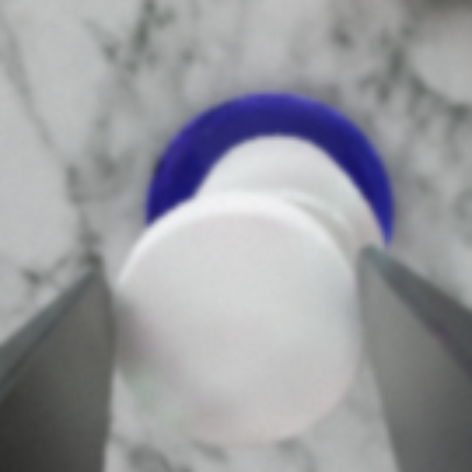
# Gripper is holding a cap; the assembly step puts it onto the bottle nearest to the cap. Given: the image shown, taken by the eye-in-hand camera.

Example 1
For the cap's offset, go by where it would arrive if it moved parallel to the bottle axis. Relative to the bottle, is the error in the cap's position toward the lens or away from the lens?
Toward the lens
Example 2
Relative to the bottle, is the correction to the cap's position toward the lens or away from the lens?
Away from the lens
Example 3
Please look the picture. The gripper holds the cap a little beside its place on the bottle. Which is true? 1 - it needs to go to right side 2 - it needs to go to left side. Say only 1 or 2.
1
